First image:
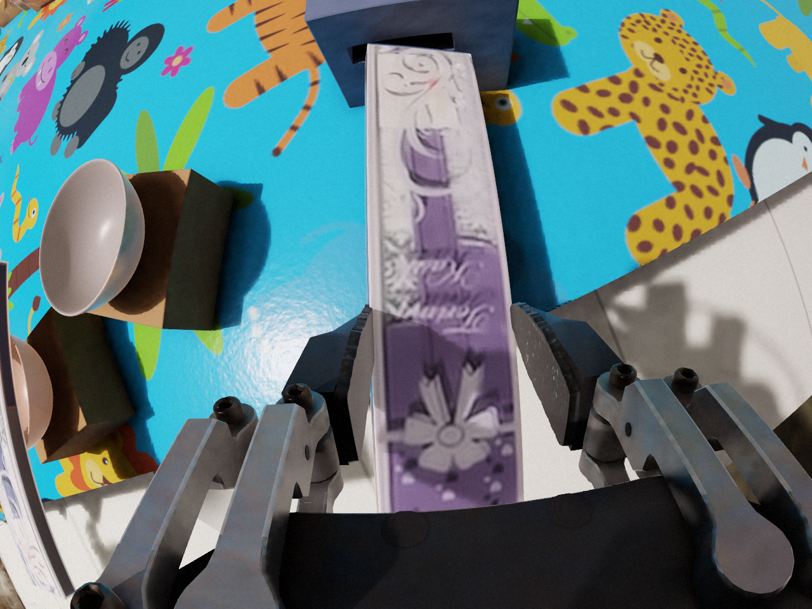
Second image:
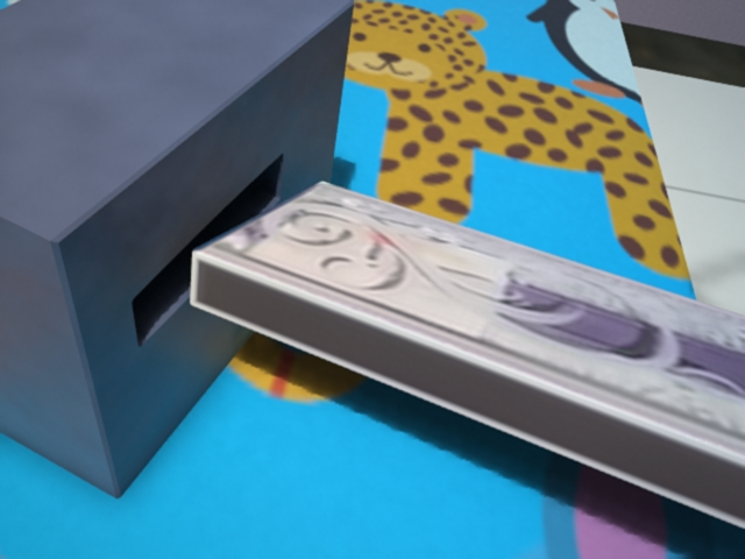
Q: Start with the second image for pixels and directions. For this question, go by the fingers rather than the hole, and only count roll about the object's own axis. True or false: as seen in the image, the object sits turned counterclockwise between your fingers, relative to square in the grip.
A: False
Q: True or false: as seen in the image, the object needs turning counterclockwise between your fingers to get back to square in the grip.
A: True
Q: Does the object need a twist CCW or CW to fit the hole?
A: It needs an 18° twist CCW.
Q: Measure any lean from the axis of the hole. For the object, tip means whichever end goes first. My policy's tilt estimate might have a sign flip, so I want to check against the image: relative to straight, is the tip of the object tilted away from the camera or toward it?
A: The tip is tilted away from the camera.
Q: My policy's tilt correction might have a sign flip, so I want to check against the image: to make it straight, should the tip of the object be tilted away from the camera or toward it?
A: The tip should be tilted toward the camera.
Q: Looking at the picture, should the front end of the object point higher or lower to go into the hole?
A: higher
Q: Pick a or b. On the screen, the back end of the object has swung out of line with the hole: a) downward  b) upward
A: b
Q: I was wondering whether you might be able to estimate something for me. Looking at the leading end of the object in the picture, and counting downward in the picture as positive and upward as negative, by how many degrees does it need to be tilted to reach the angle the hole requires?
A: -4°
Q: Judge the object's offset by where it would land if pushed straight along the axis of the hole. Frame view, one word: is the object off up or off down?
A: up
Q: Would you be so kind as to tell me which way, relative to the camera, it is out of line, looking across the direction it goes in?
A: Away from the camera
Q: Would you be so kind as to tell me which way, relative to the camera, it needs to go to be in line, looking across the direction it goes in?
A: Toward the camera
